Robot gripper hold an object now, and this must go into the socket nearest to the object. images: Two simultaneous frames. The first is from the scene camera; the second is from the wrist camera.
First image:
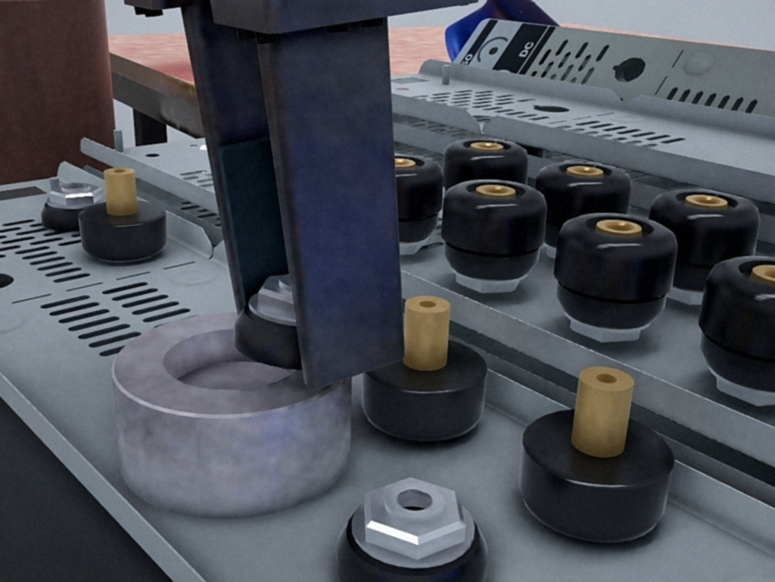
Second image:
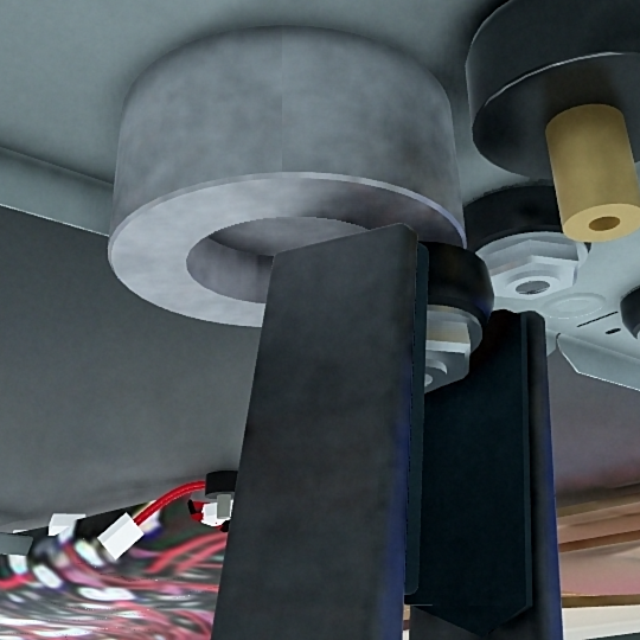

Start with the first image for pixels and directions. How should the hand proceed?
Tilt the object's back end 5 deg to the left and 3 deg nearer to the camera, pivoting on its leading end. Move the object 14.9 mm to the left and 4.6 mm further from the camera. Then slide it straight in.

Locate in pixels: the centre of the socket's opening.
(234, 357)

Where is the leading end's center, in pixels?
(300, 344)

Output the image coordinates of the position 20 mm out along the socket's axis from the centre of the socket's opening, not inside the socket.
(231, 275)

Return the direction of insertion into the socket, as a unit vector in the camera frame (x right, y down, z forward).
[-0.03, 0.93, 0.37]

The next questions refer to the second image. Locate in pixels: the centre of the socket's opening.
(292, 264)

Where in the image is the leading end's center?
(395, 291)

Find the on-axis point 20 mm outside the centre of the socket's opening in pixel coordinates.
(294, 391)

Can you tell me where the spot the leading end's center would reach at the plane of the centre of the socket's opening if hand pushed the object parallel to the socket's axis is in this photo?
(393, 262)

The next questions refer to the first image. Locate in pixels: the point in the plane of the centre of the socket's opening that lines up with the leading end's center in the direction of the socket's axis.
(300, 363)
